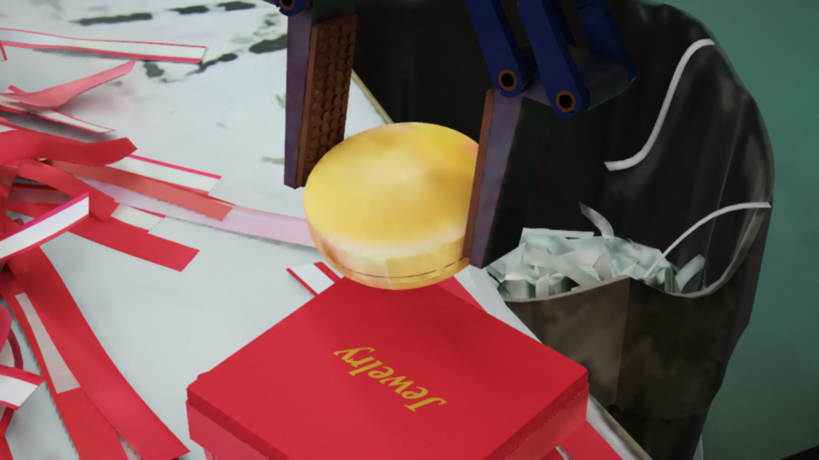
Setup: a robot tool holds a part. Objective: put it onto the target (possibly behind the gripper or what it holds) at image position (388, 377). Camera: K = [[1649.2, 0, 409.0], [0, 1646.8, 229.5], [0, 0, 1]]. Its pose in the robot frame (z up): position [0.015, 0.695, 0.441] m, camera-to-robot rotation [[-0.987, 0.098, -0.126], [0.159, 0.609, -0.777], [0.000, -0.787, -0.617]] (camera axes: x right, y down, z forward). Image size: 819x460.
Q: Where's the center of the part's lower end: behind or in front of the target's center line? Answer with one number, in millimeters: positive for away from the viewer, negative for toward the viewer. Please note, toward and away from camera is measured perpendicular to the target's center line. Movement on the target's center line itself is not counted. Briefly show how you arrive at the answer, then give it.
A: Bottom at (405, 225), target at (388, 377)
Gap along the axis ≈ 37.7 mm
Pushed straight on, it lands at (406, 316)
Its miss has a component of 60.5 px away from the viewer
Scale that way ≈ 2.11 px/mm
Offset = 60.5 / 2.11 = 28.7 mm
So: 28.7
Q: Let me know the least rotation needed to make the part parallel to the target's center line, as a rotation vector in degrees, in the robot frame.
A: [6, -7, 0]
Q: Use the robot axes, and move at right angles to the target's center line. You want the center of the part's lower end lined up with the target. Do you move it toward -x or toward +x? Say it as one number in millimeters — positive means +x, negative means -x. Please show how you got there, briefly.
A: Move to the right ≈ -5.7 mm, along [-0.99, 0.15, 0.00]
Move away from the viewer ≈ -28.7 mm, along [-0.15, -0.99, 0.00]
x: -5.7 × -0.99 + -28.7 × -0.15 = 9.9 mm
So: 9.9
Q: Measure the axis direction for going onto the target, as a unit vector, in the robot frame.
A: [0.00, 0.00, -1.00]
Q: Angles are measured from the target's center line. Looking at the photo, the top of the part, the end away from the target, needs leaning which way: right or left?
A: right
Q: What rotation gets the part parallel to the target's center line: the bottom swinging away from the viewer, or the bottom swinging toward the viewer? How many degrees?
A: 7 degrees toward
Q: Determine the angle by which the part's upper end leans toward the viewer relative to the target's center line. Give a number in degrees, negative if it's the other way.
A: 7
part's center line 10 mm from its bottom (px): (402, 202)
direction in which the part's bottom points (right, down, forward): [0.11, 0.70, 0.71]
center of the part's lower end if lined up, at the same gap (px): (387, 284)
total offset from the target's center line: 29.2 mm
